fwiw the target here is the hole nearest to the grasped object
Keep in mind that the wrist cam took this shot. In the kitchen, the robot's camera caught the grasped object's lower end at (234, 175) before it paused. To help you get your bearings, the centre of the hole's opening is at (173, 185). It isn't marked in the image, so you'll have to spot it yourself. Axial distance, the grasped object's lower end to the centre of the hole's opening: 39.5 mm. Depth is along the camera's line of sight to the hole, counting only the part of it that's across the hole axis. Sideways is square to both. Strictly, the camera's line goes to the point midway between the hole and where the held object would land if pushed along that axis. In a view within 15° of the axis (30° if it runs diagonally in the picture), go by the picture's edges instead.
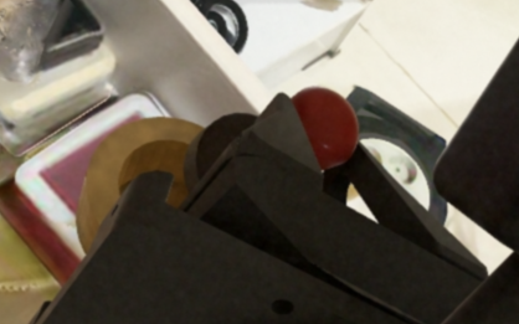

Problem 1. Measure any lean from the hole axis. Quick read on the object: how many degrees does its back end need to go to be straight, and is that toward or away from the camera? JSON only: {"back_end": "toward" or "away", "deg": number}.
{"back_end": "away", "deg": 6}

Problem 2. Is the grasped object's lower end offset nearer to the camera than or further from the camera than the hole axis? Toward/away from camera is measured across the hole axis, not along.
nearer

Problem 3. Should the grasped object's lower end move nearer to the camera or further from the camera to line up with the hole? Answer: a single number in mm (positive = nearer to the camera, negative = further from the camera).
-4.4

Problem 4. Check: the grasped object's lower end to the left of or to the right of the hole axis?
right

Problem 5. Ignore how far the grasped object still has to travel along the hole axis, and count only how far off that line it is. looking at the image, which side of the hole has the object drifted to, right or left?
right

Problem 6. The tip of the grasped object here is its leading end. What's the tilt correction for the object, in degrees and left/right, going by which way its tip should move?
13° right

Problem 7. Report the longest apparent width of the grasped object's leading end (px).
110 px

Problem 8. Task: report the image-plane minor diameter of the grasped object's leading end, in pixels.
96 px

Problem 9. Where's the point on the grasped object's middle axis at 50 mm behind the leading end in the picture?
(301, 138)

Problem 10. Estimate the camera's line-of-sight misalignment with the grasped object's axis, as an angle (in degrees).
30°

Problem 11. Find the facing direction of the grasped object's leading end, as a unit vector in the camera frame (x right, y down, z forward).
[-0.58, 0.28, 0.77]

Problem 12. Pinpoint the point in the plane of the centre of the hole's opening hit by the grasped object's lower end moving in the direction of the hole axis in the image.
(207, 214)

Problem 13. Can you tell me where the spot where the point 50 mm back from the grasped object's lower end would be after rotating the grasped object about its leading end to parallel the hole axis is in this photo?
(280, 108)
